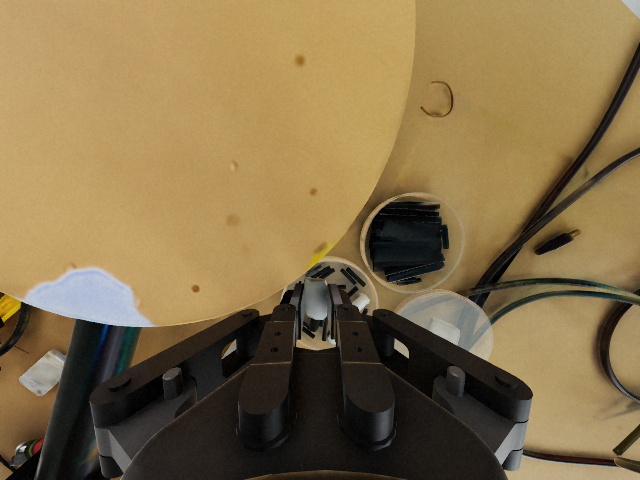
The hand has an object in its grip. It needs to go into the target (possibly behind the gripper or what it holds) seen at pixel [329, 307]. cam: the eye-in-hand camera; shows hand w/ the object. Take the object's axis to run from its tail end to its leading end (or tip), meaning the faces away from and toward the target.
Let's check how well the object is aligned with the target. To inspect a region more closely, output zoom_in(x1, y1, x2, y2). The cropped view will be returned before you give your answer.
zoom_in(170, 170, 400, 400)
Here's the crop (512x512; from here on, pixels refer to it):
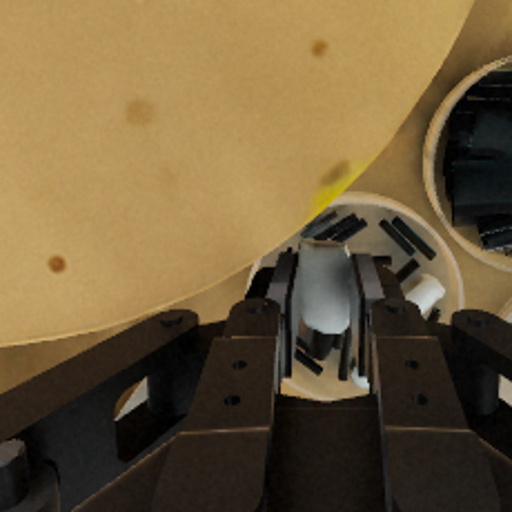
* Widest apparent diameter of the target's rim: 211 px
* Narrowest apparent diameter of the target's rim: 196 px

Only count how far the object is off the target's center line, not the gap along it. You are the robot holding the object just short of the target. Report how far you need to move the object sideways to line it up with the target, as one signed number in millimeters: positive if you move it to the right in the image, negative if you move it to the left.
+11 mm
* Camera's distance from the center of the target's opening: 19.7 cm

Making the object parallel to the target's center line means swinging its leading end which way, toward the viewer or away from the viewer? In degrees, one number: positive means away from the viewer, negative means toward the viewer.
0

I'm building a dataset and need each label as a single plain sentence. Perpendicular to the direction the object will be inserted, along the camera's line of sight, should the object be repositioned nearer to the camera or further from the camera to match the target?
It should be repositioned further from the camera.
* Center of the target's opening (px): (355, 306)
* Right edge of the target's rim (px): (460, 297)
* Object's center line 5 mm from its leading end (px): (324, 287)
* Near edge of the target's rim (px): (347, 203)
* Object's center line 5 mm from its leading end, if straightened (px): (324, 287)
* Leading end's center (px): (324, 281)
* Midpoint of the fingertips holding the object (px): (325, 288)
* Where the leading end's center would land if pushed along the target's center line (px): (324, 251)
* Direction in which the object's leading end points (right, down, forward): [-0.02, -0.15, 0.99]
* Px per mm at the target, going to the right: 2.4
